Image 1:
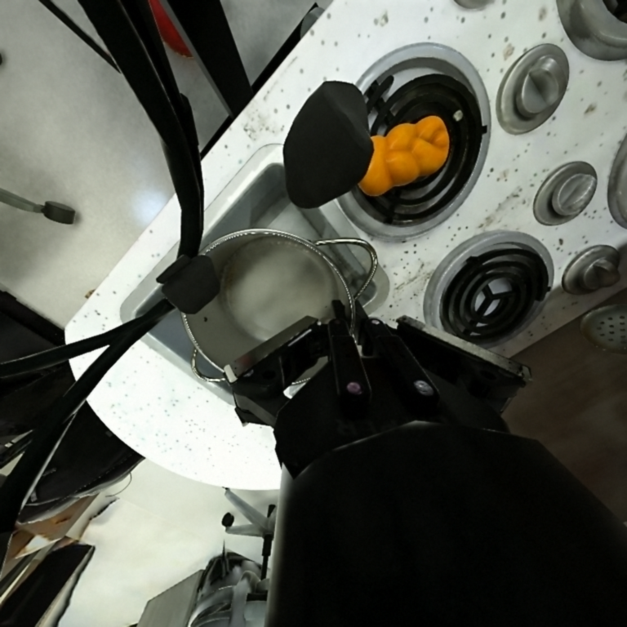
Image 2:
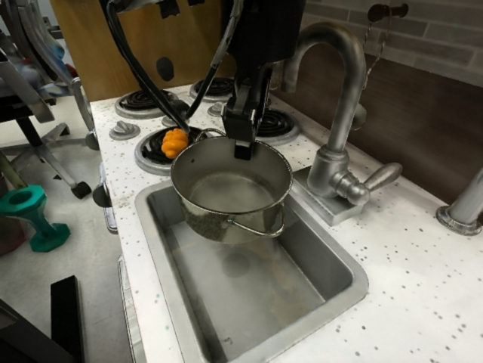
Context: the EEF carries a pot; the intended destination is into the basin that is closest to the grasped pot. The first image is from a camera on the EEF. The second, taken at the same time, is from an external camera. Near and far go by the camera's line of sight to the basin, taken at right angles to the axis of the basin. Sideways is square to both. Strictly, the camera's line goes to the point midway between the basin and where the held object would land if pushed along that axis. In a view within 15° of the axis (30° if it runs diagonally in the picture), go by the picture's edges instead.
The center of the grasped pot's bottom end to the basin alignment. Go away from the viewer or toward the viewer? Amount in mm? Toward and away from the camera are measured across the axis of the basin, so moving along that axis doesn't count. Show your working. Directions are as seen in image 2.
Image 2: leading end at (230, 206), basin at (235, 230)
Image 1: leading end at (280, 295), basin at (255, 305)
Let g be the gap along the axis, d the offset away from image 2's camera, and s the offset to the right in image 2
s ≈ -4.8 mm
In image 2 it looks 28.7 mm out along the axis: 0.63 g + 0.77 d + 0.01 s = 28.7
In image 1 it looks -23.6 mm out along the axis: 0.39 g - 0.75 d + 0.53 s = -23.6
Solving: g = 6.9 mm, d = 31.7 mm
Answer: 31.7 mm toward
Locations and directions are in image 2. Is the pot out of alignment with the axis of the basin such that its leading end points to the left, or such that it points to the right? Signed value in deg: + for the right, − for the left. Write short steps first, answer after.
Leading end at (230, 206)
50 mm back along its center line: (232, 176)
If it were straight, that would be at (229, 175)
The difference has a component of 3.0 px to the right
At about 0.91 px/mm, that's 3.0 / 0.91 = 3.3 mm
Its tail end leans asin(3.3 / 50) = 4° that way, so its leading end points to the left
Answer: -4
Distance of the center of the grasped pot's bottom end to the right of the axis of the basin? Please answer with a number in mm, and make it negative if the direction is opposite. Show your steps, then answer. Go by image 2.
Leading end at (230, 206), basin at (235, 230)
Gap along the axis ≈ 7.0 mm
Pushed straight in, it lands at (230, 210)
Its miss has a component of 4.0 px to the left
Scale that way ≈ 0.83 px/mm
Offset = 4.0 / 0.83 = 4.8 mm
Answer: -4.8
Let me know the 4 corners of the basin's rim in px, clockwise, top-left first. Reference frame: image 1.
(278, 154), (382, 291), (240, 403), (127, 319)
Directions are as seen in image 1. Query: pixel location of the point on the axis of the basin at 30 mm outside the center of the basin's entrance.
(247, 315)
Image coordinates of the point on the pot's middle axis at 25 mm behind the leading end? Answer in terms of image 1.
(277, 304)
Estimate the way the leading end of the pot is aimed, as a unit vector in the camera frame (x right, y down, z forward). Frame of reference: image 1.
[-0.01, -0.42, 0.91]
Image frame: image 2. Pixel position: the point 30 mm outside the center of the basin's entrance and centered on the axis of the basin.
(234, 212)
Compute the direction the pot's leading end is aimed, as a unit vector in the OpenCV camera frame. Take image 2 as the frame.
[-0.07, 0.74, 0.67]
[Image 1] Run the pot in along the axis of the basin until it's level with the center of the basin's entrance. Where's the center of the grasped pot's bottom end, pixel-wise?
(281, 293)
